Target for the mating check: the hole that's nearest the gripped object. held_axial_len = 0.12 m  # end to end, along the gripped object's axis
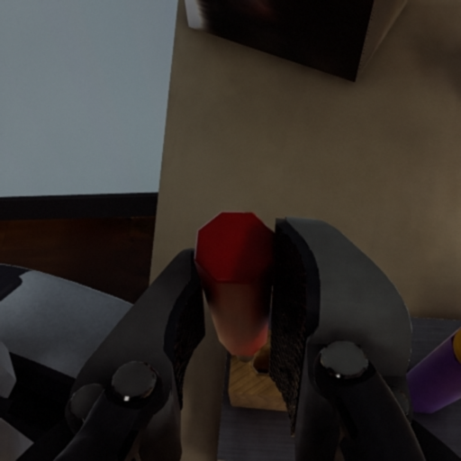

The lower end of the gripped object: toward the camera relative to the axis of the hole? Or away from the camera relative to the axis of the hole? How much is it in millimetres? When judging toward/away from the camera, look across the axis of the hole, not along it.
Away, 3 mm
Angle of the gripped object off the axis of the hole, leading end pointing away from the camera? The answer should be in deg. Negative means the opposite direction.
5
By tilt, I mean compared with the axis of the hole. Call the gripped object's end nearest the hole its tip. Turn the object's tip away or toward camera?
toward
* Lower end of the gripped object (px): (245, 353)
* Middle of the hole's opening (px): (263, 361)
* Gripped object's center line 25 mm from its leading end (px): (244, 341)
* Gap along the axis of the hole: 1 mm
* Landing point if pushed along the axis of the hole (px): (245, 353)
